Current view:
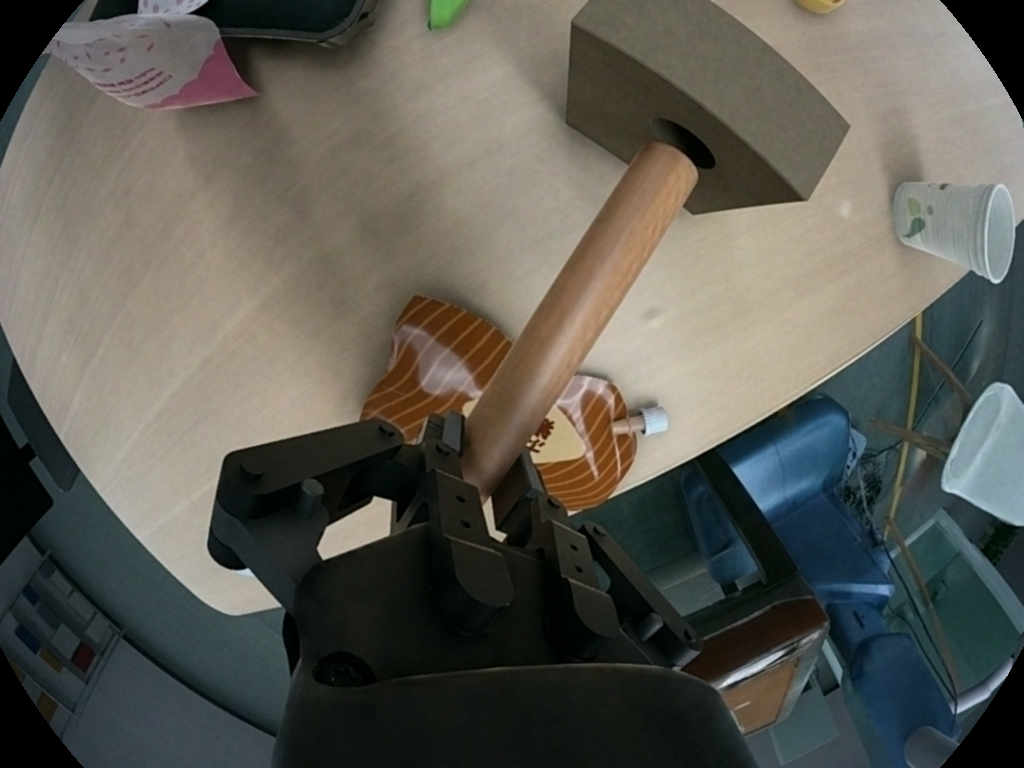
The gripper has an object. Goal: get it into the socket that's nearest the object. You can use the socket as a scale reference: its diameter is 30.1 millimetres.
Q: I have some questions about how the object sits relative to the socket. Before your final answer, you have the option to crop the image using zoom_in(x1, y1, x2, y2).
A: zoom_in(530, 100, 790, 360)
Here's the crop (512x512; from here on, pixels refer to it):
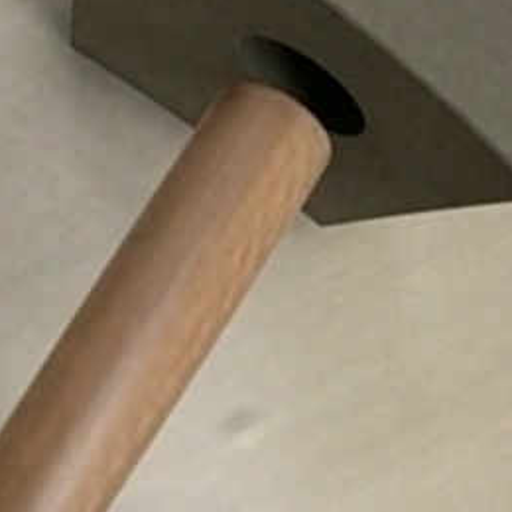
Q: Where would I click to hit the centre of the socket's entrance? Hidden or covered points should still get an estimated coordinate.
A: (299, 86)
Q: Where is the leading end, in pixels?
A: (278, 119)
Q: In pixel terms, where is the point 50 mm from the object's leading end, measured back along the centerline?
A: (150, 321)
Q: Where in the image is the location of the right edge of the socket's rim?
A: (361, 133)
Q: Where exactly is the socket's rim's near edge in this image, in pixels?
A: (316, 62)
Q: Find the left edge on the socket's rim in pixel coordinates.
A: (234, 42)
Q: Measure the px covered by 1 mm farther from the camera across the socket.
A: 1.8
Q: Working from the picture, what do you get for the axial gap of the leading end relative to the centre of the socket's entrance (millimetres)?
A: 8.0 mm
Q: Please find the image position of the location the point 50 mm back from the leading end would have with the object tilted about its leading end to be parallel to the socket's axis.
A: (136, 316)
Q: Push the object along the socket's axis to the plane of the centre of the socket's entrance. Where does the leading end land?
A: (299, 90)
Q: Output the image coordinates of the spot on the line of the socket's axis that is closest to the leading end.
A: (278, 115)
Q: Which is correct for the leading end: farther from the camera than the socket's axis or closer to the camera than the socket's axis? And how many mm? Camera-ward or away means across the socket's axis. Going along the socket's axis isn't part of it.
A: farther, 1.7 mm
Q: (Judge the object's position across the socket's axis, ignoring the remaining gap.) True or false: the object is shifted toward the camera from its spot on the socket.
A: False
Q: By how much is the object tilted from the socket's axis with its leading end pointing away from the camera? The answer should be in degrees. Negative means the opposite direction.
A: +8
